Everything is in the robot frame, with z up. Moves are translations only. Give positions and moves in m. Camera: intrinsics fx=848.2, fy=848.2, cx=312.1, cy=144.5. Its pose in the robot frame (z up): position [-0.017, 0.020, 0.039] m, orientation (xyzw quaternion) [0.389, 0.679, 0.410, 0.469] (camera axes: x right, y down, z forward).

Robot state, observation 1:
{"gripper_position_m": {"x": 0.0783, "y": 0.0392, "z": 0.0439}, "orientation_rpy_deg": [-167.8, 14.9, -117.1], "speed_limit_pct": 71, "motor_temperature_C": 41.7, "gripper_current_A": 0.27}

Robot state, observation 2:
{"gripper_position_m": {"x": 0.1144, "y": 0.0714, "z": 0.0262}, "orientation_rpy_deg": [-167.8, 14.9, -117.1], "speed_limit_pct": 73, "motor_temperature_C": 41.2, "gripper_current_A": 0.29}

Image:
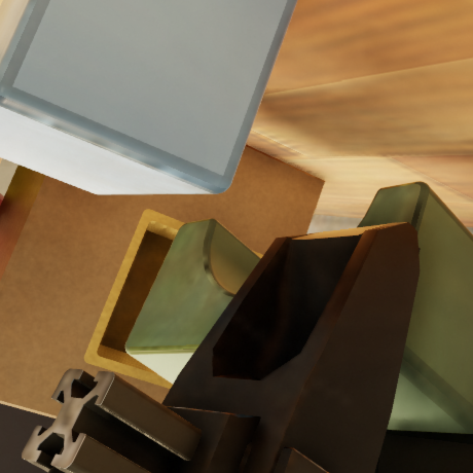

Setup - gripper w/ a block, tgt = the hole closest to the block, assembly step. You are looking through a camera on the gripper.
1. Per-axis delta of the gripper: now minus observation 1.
{"x": 0.0361, "y": 0.0322, "z": -0.0177}
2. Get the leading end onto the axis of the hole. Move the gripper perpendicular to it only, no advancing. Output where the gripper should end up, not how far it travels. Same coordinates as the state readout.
{"x": 0.1160, "y": 0.0780, "z": 0.0247}
